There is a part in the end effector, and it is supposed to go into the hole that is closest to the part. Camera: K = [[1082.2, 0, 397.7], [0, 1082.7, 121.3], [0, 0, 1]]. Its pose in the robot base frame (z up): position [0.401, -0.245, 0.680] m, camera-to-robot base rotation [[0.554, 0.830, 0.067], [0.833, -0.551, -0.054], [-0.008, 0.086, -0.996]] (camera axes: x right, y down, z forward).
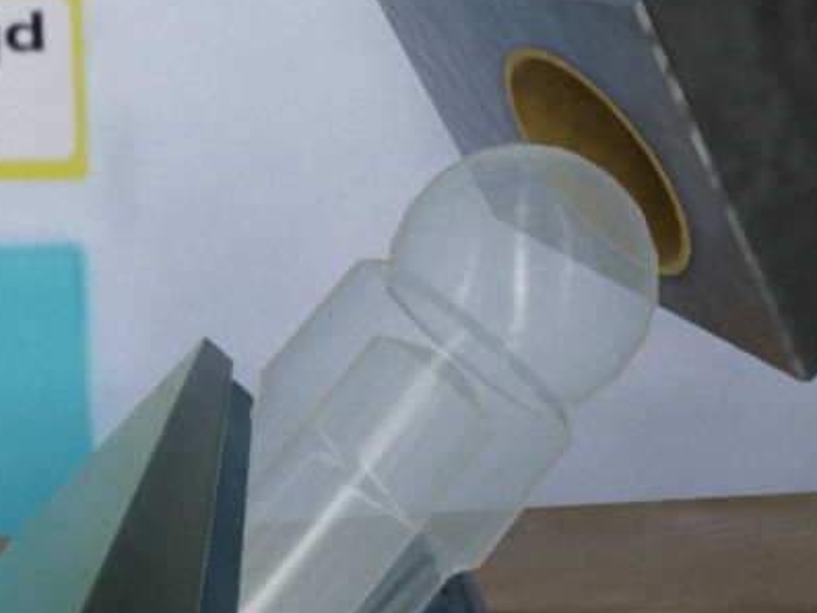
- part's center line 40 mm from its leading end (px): (302, 545)
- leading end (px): (601, 179)
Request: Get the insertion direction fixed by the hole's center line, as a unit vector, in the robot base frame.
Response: [0.00, 0.96, -0.29]
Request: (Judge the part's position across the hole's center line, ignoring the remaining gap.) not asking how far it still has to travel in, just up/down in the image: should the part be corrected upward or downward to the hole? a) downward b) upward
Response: b
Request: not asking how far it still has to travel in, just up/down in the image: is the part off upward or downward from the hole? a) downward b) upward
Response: a
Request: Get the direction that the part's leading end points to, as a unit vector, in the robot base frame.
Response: [-0.22, 0.92, -0.32]
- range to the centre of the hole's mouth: 10.5 cm
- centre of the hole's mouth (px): (591, 163)
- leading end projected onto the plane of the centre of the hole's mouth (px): (620, 165)
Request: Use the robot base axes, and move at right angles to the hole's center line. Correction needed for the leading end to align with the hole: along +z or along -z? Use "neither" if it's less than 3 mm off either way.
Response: -z
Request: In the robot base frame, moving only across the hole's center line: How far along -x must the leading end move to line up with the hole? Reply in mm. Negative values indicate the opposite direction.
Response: 1
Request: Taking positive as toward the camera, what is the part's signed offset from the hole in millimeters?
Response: +5 mm
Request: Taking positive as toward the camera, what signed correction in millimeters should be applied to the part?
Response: -5 mm
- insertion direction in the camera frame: [0.80, -0.55, 0.24]
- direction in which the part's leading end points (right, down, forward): [0.65, -0.72, 0.25]
